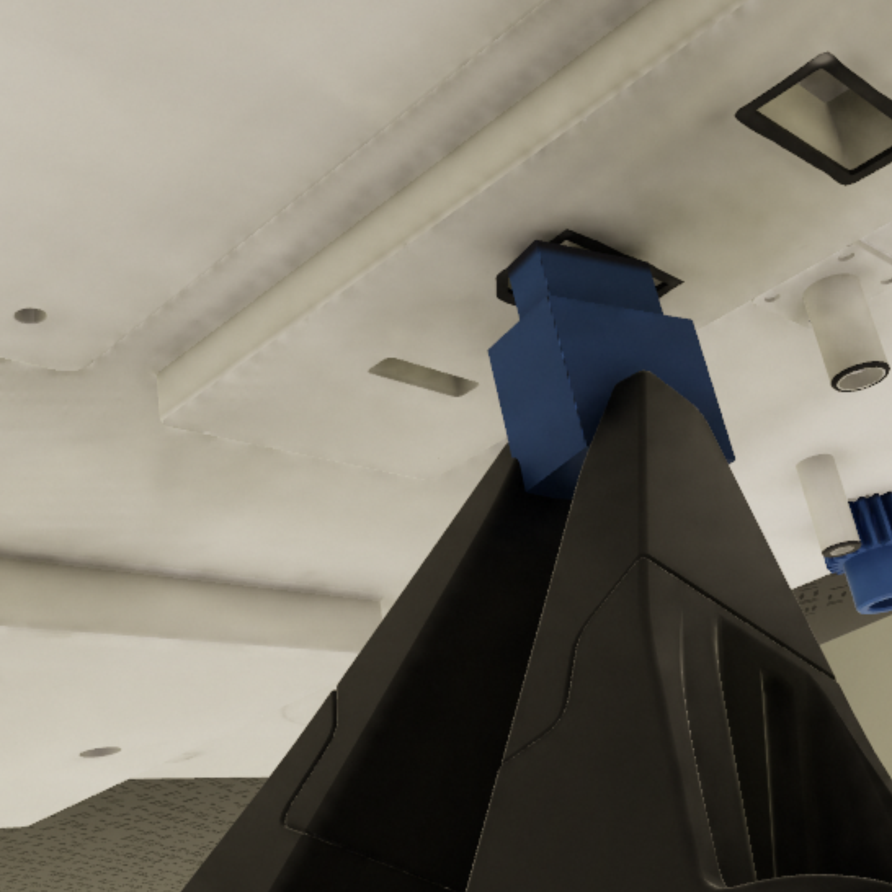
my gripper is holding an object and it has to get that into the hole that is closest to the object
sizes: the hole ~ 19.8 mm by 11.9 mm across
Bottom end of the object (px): (573, 269)
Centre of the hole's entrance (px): (583, 285)
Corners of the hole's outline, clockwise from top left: (493, 287), (566, 239), (669, 284), (598, 326)
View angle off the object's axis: 60 degrees
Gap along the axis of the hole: 0.0020 m
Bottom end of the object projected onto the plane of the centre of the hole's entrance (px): (570, 255)
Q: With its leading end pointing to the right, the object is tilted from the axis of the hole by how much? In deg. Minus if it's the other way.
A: -1
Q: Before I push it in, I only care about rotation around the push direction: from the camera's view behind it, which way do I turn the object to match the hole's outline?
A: Clockwise
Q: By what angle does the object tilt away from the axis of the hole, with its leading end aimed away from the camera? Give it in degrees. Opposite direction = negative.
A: 0
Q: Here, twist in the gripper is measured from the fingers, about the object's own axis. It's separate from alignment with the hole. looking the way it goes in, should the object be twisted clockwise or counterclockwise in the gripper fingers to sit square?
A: clockwise
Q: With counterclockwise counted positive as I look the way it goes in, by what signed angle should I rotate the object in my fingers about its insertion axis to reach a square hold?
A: -13°
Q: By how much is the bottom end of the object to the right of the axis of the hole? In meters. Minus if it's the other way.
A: -0.0006
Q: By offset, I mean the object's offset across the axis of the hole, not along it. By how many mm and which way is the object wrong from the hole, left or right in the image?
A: 0.6 mm left
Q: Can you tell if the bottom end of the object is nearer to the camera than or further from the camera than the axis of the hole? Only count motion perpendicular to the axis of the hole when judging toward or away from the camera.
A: Nearer
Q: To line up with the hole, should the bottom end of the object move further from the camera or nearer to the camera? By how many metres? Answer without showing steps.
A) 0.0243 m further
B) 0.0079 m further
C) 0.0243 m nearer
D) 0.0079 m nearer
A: B
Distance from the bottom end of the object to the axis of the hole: 0.0079 m
